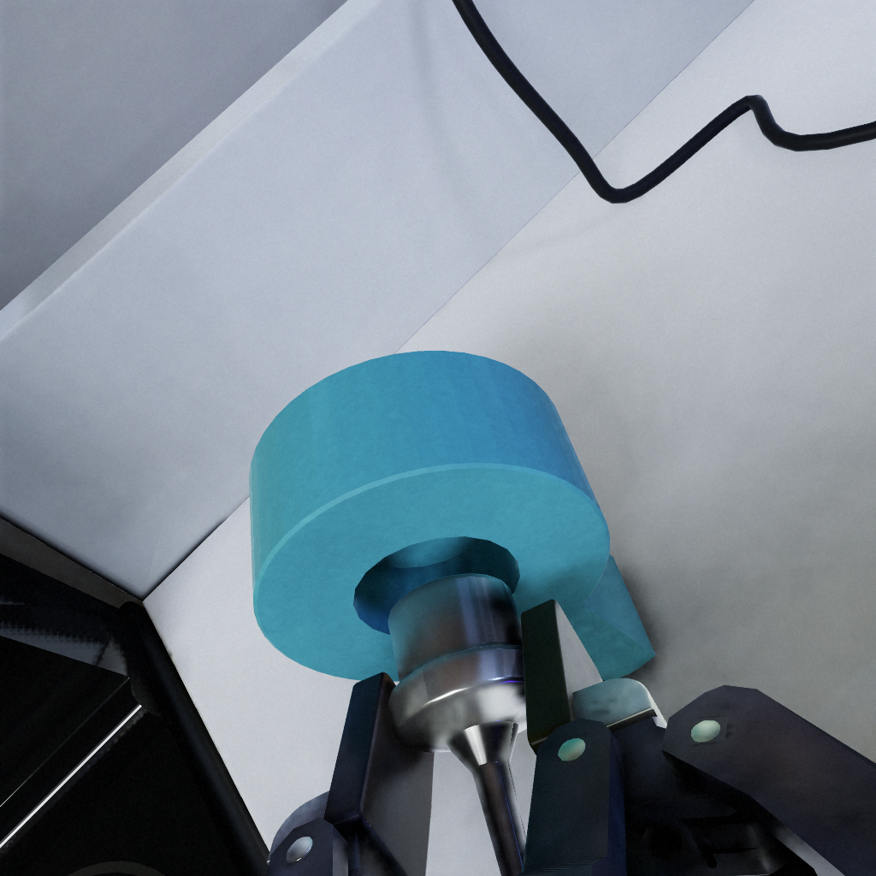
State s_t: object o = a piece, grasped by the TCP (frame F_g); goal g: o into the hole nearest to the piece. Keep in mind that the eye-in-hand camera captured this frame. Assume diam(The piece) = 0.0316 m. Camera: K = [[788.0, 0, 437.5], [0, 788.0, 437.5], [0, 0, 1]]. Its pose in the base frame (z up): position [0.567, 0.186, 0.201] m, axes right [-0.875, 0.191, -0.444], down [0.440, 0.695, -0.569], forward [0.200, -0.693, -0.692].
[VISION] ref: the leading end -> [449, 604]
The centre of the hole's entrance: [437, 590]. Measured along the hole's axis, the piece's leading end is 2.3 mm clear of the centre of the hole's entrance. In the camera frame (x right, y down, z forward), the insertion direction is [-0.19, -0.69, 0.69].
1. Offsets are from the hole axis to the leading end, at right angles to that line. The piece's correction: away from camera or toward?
Toward the camera.

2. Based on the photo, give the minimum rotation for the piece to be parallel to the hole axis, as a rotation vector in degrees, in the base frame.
[6, 0, 1]

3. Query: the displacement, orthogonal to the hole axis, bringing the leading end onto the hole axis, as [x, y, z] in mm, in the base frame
[0.7, 0.0, 2.9]

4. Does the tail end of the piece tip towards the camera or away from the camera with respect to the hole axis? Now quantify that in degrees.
away, 5.6°

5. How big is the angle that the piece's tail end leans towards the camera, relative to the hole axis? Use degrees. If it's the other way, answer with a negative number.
-5.6

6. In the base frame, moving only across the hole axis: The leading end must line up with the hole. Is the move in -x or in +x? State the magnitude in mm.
+x, 0.7 mm

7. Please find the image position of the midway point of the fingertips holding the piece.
[478, 680]

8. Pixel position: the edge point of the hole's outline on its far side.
[448, 633]

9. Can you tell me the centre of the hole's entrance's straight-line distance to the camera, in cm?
16.4 cm

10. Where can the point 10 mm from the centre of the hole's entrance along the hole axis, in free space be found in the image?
[447, 632]

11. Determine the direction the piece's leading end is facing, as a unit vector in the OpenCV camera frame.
[-0.22, -0.75, 0.62]

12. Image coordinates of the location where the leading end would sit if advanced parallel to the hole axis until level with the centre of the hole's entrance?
[446, 595]

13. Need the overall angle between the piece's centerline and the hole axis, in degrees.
5.7°
